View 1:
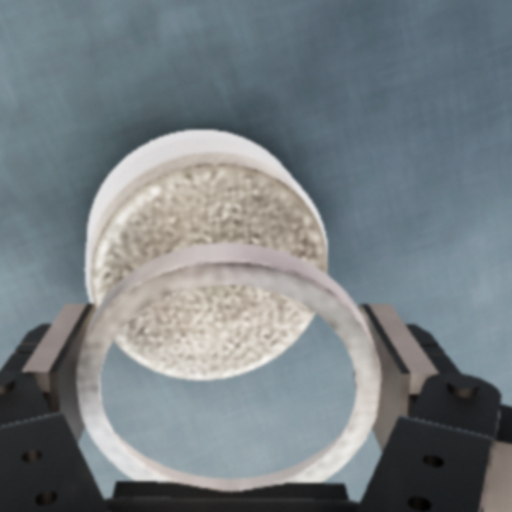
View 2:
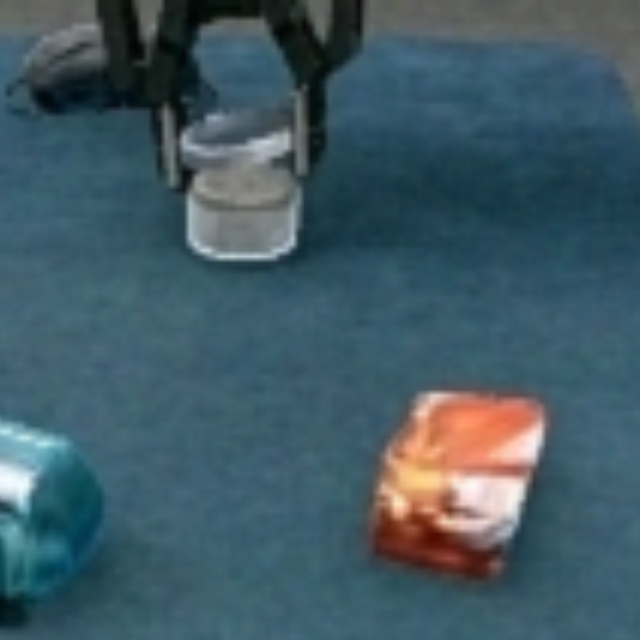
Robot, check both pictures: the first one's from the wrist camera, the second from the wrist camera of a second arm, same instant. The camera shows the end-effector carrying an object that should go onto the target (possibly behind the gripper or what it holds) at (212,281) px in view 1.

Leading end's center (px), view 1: (226, 373)
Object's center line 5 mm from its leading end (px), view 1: (227, 388)
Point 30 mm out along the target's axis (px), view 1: (236, 353)
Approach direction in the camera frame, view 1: [-0.13, -0.37, 0.92]
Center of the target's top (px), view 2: (244, 180)
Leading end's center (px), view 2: (240, 146)
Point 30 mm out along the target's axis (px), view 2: (247, 111)
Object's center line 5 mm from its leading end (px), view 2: (238, 135)
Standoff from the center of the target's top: 18.3 mm
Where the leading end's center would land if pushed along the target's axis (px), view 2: (238, 188)
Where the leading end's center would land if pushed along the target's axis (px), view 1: (214, 328)
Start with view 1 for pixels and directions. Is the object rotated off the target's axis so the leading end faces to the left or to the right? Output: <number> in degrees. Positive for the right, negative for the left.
10
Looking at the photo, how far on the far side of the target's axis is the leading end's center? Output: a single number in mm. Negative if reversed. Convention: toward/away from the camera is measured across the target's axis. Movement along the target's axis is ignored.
12.3
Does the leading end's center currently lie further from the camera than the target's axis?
Yes
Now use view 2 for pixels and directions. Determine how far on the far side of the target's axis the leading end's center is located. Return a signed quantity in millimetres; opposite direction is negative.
-12.3
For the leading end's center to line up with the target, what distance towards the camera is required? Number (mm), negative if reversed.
-12.3
